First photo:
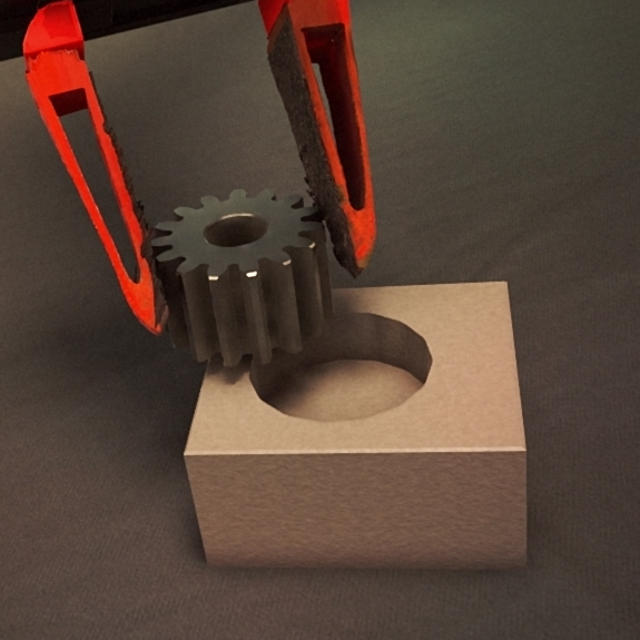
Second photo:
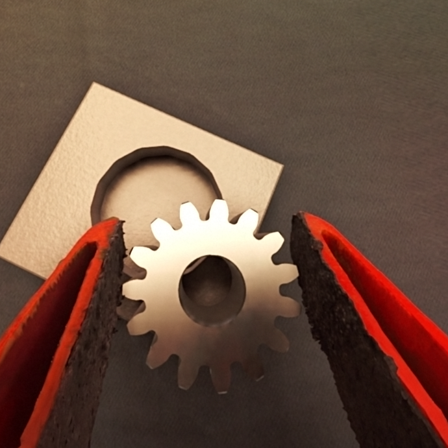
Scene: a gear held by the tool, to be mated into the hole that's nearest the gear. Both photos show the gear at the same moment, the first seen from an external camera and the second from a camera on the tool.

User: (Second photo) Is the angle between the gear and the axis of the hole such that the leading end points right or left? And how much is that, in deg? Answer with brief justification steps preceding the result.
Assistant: Leading end at (206, 278)
20 mm back along its center line: (210, 286)
If it were straight, that would be at (211, 287)
The difference has a component of 0.4 px left
At about 4.04 px/mm, that's 0.4 / 4.04 = 0.1 mm
Its tail end leans asin(0.1 / 20) = 0° that way
Answer: 0°

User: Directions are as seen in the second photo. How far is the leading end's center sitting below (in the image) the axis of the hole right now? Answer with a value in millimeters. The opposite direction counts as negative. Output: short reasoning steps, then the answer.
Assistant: Leading end at (206, 278), hole at (157, 210)
Gap along the axis ≈ 6.3 mm
Pushed straight in, it lands at (205, 276)
Its miss has a component of 66.1 px down in the image
Scale that way ≈ 3.22 px/mm
Offset = 66.1 / 3.22 = 20.5 mm
Answer: 20.5

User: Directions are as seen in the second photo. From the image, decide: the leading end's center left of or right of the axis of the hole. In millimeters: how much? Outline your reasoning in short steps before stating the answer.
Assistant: Leading end at (206, 278), hole at (157, 210)
Gap along the axis ≈ 6.3 mm
Pushed straight in, it lands at (205, 276)
Its miss has a component of 49.0 px right
Scale that way ≈ 3.1 px/mm
Offset = 49.0 / 3.1 = 15.8 mm
Answer: right, 15.8 mm
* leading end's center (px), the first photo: (249, 316)
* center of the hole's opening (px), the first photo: (339, 363)
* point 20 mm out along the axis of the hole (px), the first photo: (331, 294)
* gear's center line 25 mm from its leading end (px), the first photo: (235, 231)
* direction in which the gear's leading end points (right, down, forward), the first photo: [0.15, 0.83, 0.53]
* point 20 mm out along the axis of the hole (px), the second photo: (151, 205)
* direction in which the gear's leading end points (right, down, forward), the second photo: [-0.02, 0.27, 0.96]
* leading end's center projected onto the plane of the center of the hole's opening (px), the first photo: (252, 337)
